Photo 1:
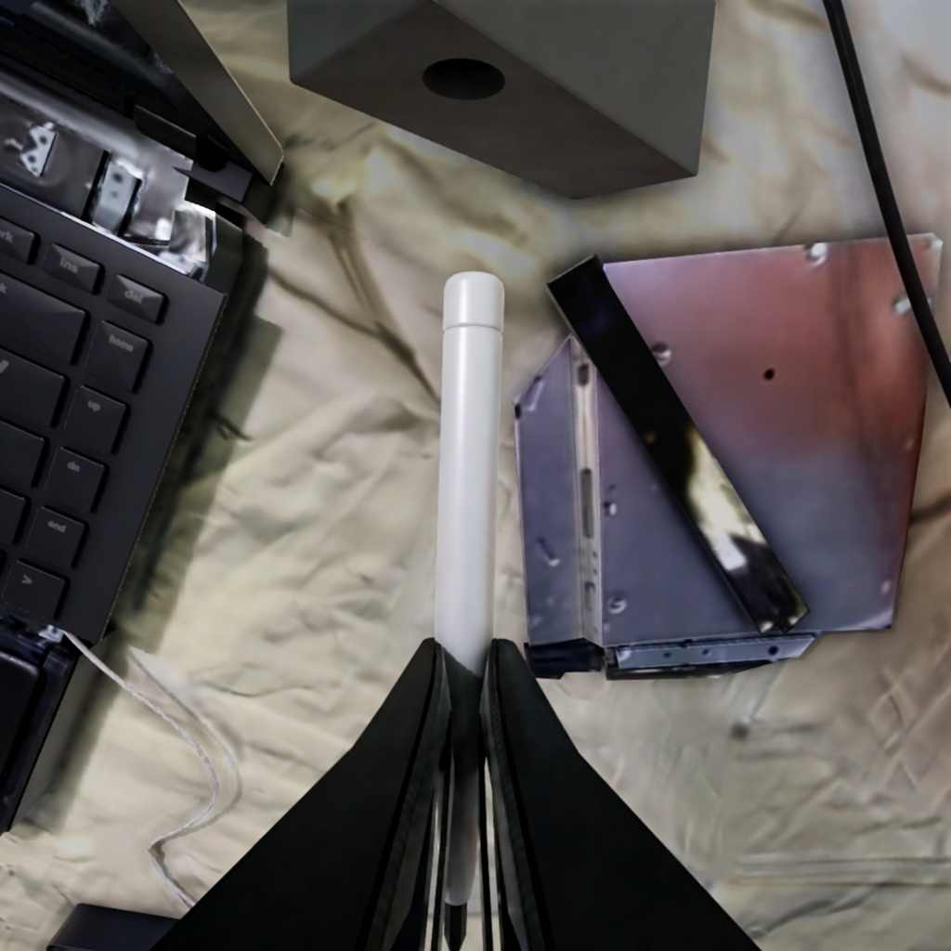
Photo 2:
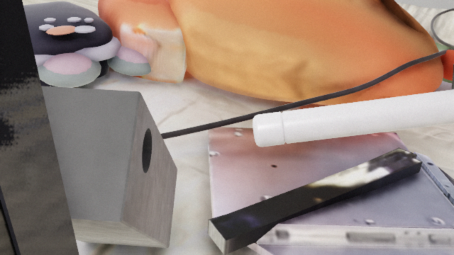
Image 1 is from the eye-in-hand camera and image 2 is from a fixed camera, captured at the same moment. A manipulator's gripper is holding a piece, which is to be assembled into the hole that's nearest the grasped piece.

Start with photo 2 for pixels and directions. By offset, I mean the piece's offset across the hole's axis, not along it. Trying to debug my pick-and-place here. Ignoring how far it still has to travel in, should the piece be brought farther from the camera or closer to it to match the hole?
Farther

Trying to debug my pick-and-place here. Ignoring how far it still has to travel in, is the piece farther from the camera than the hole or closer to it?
Closer

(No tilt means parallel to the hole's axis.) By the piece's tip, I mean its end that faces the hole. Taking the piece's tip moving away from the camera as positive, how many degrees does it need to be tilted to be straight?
-6°

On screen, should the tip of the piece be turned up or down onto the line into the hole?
up

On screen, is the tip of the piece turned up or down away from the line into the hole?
down

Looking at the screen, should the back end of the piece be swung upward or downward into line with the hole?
downward

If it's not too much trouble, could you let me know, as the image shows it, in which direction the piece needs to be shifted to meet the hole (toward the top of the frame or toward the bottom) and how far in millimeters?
Toward the bottom of the frame, 8.3 mm
